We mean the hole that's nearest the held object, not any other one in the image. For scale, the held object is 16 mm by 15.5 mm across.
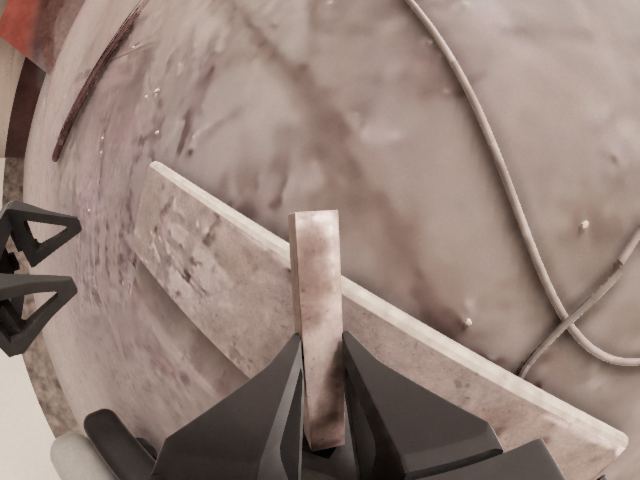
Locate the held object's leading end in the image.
(323,438)
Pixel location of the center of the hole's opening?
(319,443)
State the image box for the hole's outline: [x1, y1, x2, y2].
[295, 428, 343, 459]
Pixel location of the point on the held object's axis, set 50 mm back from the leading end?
(318,351)
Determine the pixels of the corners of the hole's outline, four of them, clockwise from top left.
(311,428), (343,437), (328,459), (295,447)
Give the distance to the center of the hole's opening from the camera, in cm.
14.9 cm
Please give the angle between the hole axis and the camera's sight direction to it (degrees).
45 degrees
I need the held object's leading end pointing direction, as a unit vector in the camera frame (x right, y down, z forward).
[0.05, 1.00, 0.06]
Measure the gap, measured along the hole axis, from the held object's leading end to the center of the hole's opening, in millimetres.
1.9 mm
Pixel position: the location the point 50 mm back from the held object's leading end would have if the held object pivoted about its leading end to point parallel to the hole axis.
(321,351)
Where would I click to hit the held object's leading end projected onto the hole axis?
(319,440)
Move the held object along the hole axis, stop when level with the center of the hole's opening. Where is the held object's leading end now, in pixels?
(324,441)
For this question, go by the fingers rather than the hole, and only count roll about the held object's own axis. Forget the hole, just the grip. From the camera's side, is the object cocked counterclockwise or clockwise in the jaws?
counterclockwise
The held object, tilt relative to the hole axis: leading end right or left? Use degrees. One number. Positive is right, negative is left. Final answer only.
1
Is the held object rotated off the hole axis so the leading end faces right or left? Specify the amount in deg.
right, 1 degree
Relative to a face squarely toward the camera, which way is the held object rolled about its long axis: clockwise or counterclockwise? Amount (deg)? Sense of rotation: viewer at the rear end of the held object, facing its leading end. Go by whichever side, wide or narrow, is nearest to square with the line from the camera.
counterclockwise, 14 degrees
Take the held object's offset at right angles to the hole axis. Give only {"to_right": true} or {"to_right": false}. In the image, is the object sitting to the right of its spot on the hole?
{"to_right": true}
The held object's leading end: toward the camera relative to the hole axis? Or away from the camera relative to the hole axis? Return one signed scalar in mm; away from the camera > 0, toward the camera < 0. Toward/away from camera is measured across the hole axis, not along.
1.0
